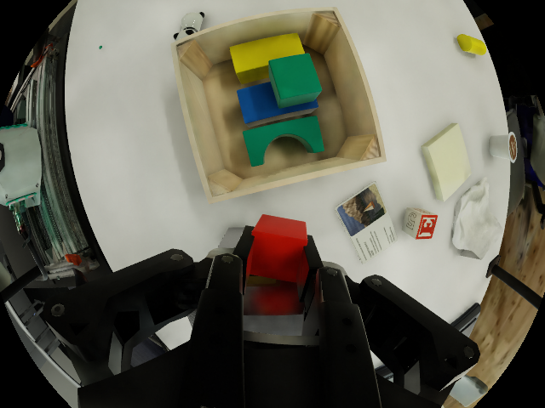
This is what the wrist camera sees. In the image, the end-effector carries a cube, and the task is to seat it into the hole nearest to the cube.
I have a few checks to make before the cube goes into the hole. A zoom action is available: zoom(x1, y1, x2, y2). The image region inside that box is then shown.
zoom(200, 180, 360, 340)
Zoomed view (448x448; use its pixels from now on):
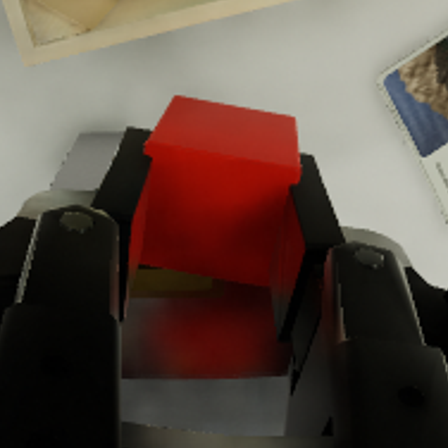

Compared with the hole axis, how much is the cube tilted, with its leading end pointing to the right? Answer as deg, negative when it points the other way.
-10

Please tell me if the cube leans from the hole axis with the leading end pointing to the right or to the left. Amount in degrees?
left, 10°

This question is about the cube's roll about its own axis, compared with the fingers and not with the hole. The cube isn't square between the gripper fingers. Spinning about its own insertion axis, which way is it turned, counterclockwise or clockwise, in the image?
clockwise

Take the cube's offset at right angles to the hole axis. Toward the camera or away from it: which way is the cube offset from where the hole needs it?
Toward

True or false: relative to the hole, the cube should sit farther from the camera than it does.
True

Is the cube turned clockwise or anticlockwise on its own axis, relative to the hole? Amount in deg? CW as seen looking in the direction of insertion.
clockwise, 7°

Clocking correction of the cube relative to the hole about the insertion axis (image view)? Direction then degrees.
CCW 7 deg
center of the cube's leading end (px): (209, 239)
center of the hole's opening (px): (147, 250)
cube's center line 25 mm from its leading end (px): (227, 141)
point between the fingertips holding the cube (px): (213, 183)
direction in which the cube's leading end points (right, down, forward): [-0.15, 0.95, 0.26]
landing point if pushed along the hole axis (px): (209, 258)
